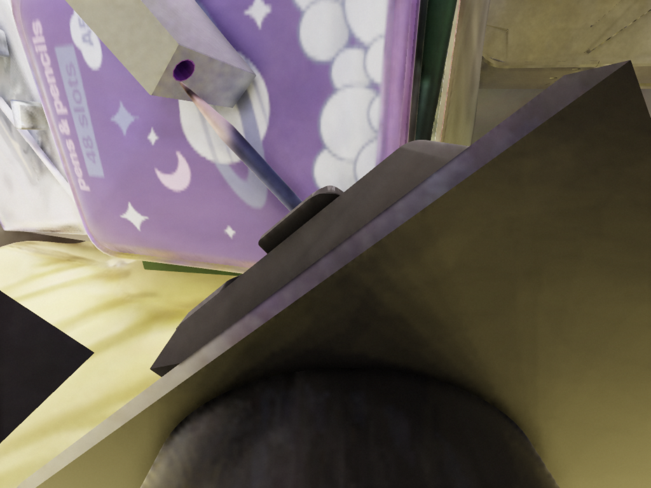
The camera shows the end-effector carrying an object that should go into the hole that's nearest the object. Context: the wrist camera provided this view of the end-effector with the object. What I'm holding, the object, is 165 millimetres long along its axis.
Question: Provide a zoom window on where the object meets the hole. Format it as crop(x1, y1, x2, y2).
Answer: crop(150, 50, 250, 150)
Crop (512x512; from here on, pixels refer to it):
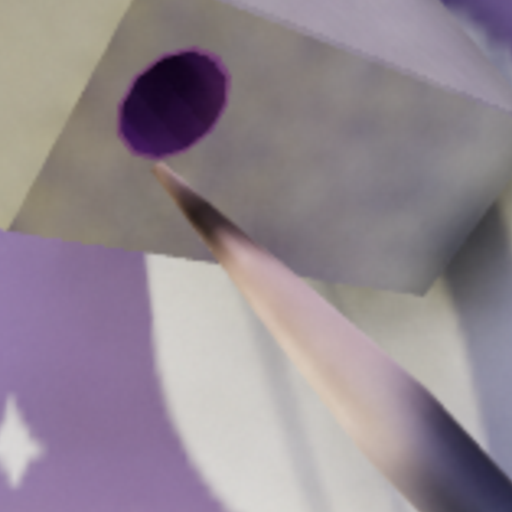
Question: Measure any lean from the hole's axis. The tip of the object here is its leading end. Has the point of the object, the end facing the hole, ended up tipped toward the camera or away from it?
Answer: Toward the camera
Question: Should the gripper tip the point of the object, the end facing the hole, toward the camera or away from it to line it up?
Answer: Away from it
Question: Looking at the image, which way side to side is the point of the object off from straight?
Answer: Left
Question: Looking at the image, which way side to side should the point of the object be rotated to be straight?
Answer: Right
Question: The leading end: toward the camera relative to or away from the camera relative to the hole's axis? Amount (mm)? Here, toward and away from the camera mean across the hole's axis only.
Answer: 0.5 mm away
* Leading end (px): (156, 167)
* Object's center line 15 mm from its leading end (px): (323, 344)
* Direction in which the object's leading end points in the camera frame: [-0.65, -0.68, -0.35]
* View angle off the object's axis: 71.9°
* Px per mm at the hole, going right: 14.2
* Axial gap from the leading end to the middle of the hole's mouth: 1.9 mm
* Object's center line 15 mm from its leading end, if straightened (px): (304, 335)
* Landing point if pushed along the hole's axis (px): (137, 144)
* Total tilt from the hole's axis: 14.6°
